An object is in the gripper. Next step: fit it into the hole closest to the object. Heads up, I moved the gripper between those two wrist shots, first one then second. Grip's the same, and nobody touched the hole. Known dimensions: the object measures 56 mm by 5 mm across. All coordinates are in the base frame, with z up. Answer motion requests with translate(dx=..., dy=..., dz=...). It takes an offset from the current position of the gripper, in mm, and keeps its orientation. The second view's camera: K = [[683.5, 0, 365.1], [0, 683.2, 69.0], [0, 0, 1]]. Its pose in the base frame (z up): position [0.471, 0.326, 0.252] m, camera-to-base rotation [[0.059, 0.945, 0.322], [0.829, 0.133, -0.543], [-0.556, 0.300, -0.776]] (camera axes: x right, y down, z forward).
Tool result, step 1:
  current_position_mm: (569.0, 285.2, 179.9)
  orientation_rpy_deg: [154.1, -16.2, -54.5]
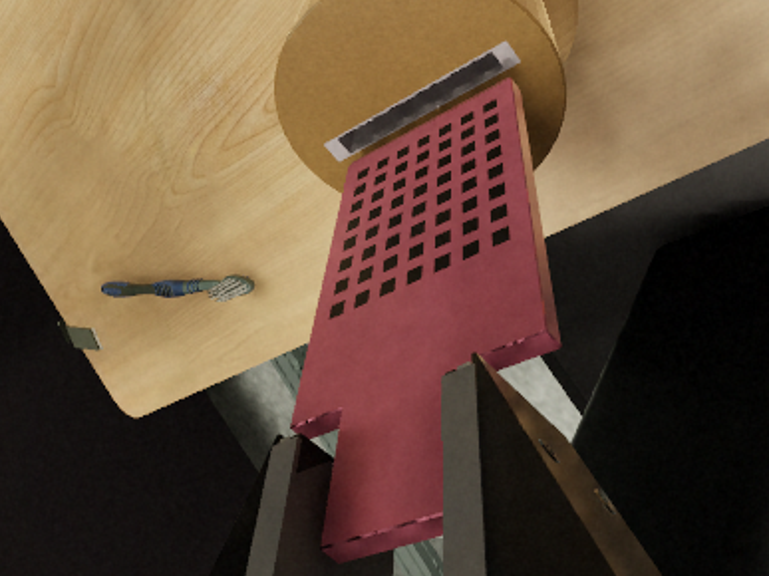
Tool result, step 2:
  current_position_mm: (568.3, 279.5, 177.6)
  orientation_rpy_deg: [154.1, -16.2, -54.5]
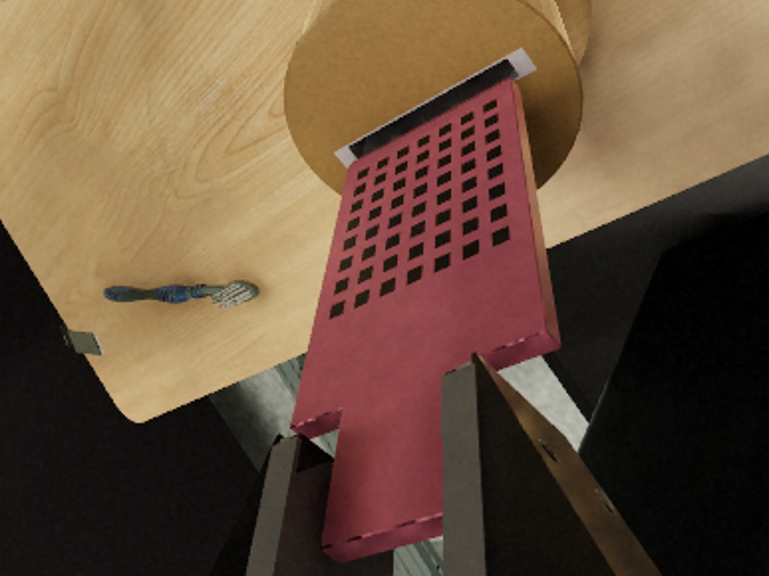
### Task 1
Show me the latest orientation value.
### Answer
[154.1, -16.2, -54.5]
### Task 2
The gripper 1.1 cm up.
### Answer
translate(dx=0.0, dy=0.0, dz=11.0)
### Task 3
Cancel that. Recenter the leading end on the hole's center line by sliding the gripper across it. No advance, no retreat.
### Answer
translate(dx=2.5, dy=-0.7, dz=-0.2)
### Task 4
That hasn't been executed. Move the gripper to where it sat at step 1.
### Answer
translate(dx=0.7, dy=5.7, dz=2.3)
